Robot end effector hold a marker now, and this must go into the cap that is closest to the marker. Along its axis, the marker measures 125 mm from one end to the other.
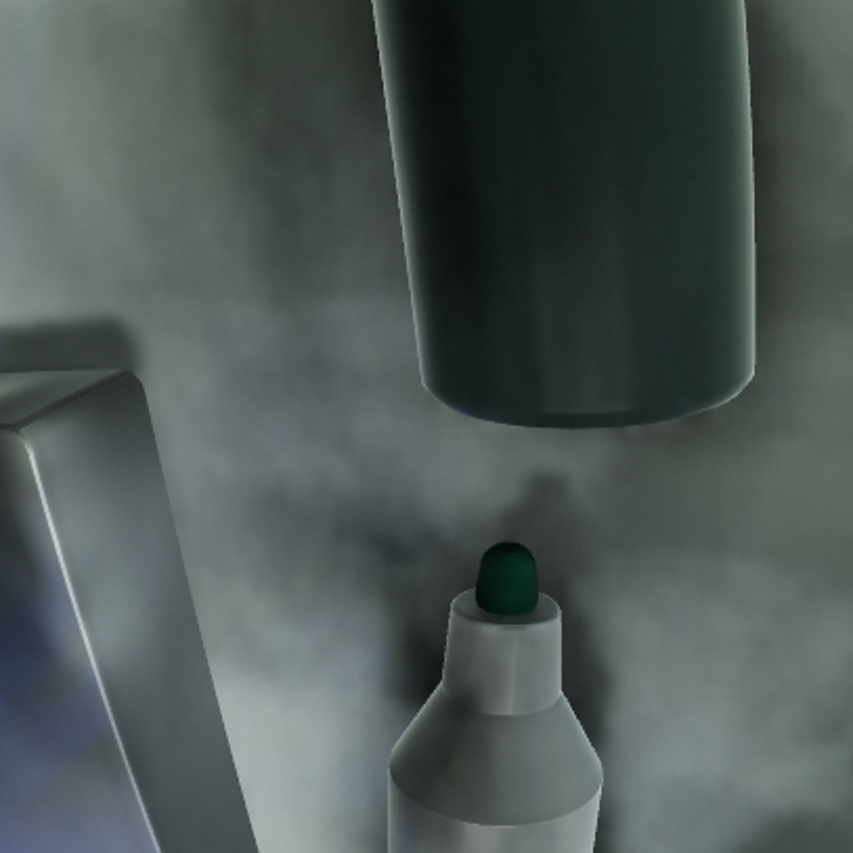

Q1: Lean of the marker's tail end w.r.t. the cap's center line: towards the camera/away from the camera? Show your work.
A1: Leading end at (509, 544)
20 mm back along its center line: (492, 811)
If it were straight, that would be at (526, 784)
The difference has a component of 29.4 px towards the camera
At about 9.2 px/mm, that's 29.4 / 9.2 = 3.2 mm
Its tail end leans asin(3.2 / 20) = 9° that way, so its leading end points away from the camera
Answer: Towards
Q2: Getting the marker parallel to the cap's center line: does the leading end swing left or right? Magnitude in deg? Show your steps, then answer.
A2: Leading end at (509, 544)
20 mm back along its center line: (492, 811)
If it were straight, that would be at (526, 784)
The difference has a component of 33.4 px left
At about 13.67 px/mm, that's 33.4 / 13.67 = 2.4 mm
Its tail end leans asin(2.4 / 20) = 7° that way, so its leading end points right
Answer: 7 degrees left
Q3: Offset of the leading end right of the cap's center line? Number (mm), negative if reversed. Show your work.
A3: Leading end at (509, 544), cap at (588, 372)
Gap along the axis ≈ 12.8 mm
Pushed straight in, it lands at (492, 347)
Its miss has a component of 93.3 px left
Scale that way ≈ 18.45 px/mm
Offset = 93.3 / 18.45 = 5.1 mm
Answer: -5.1
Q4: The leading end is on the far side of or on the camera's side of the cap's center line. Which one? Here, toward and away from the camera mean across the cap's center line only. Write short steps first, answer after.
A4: Leading end at (509, 544), cap at (588, 372)
Gap along the axis ≈ 12.8 mm
Pushed straight in, it lands at (492, 347)
Its miss has a component of 30.8 px away from the camera
Scale that way ≈ 5.22 px/mm
Offset = 30.8 / 5.22 = 5.9 mm
Answer: Far side
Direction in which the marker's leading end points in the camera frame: [0.02, -0.90, -0.44]
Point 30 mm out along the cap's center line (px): (598, 808)
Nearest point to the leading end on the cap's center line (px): (596, 587)
